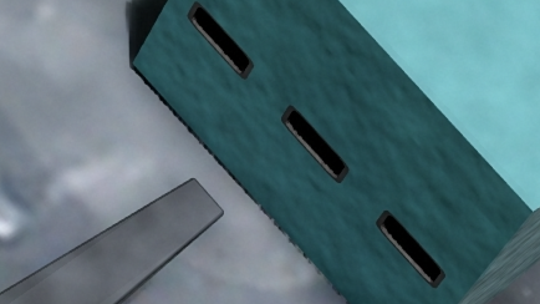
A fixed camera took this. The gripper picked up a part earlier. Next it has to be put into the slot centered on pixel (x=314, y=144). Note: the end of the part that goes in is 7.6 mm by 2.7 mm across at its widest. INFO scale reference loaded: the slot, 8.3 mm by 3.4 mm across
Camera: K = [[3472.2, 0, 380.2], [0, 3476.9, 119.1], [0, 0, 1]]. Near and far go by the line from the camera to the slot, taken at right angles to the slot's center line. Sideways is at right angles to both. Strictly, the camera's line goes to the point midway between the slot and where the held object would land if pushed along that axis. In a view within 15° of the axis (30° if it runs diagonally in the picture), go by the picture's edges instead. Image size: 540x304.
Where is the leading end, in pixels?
[209, 195]
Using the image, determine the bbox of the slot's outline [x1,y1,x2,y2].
[284, 108, 345, 180]
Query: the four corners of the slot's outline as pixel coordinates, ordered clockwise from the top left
[294, 108], [345, 165], [335, 180], [284, 123]
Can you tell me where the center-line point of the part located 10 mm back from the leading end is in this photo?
[138, 246]
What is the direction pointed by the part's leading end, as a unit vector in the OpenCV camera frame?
[0.68, -0.50, 0.53]
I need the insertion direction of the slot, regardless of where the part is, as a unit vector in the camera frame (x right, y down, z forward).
[0.67, -0.50, 0.56]
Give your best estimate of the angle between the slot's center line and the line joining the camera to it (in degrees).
57
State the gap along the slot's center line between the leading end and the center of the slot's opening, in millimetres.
19.3
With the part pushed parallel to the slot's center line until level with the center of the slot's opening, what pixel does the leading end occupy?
[336, 101]
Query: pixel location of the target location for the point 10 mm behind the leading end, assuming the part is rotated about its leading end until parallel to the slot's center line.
[140, 246]
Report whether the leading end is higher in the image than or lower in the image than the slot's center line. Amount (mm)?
2.3 mm higher
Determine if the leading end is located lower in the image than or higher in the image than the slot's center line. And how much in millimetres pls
2.3 mm higher
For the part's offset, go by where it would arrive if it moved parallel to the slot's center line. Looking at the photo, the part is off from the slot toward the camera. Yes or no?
Yes
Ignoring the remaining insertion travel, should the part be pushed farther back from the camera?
Yes.
